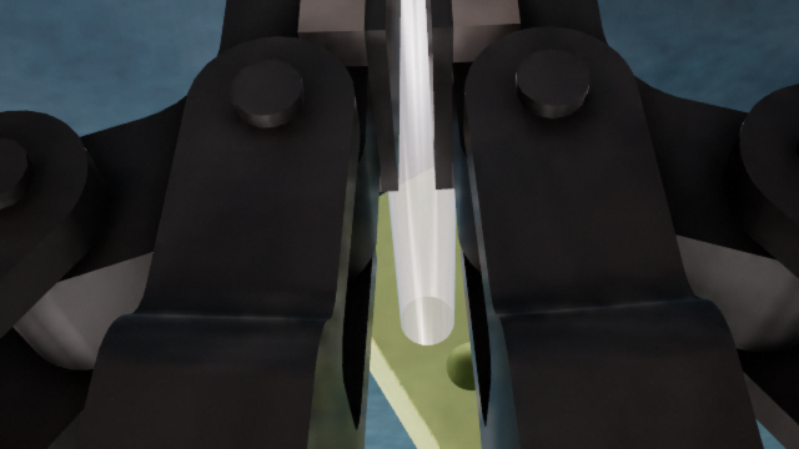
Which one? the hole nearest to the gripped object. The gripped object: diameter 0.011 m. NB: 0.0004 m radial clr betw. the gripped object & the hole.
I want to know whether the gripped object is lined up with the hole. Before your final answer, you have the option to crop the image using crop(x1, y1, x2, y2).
crop(280, 179, 550, 449)
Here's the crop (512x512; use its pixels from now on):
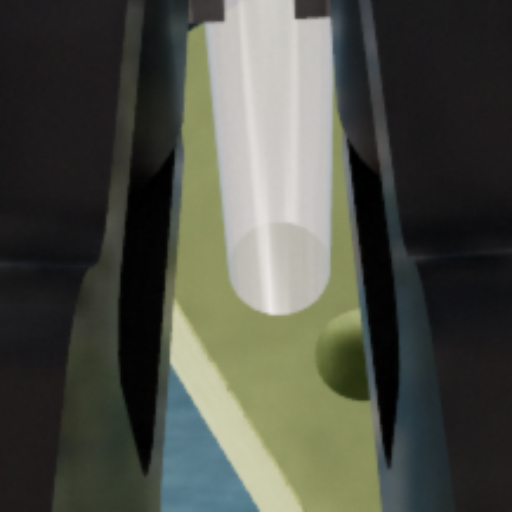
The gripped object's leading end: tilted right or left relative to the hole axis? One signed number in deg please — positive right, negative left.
-3
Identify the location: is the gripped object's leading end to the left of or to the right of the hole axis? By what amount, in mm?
8.4 mm left
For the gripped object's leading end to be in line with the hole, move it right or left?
right
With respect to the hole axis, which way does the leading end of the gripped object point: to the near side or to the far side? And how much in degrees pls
1° to the far side
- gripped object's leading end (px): (279, 267)
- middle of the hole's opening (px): (364, 354)
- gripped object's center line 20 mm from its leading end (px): (275, 179)
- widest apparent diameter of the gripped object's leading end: 102 px
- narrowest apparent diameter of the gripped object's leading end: 92 px
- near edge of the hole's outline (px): (370, 400)
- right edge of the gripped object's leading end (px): (330, 262)
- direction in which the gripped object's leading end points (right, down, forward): [0.04, 0.52, 0.85]
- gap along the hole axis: 26.7 mm
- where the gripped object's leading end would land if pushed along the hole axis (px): (295, 364)
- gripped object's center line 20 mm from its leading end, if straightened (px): (264, 179)
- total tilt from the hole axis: 3°
